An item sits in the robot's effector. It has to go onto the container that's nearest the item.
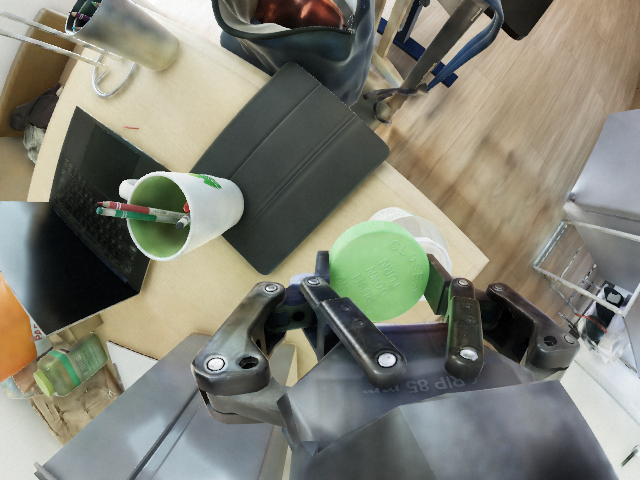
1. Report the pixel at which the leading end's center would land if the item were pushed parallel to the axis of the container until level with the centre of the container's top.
[368, 248]
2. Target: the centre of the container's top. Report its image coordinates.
[422, 272]
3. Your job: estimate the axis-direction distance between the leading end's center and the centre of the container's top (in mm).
48 mm
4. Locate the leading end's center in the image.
[374, 265]
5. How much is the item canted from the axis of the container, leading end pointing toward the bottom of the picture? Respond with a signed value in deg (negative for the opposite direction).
-9
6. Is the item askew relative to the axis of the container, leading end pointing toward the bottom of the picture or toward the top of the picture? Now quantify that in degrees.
up, 9°
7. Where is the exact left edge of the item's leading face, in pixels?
[327, 266]
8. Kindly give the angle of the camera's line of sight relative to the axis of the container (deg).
24°
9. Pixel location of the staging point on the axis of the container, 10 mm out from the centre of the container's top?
[425, 276]
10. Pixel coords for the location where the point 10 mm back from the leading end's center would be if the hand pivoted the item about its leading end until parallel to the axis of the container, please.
[376, 270]
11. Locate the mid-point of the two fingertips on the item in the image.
[374, 261]
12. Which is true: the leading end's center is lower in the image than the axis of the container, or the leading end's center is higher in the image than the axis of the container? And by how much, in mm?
higher, 19 mm
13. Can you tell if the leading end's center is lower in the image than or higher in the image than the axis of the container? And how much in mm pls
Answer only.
higher, 19 mm
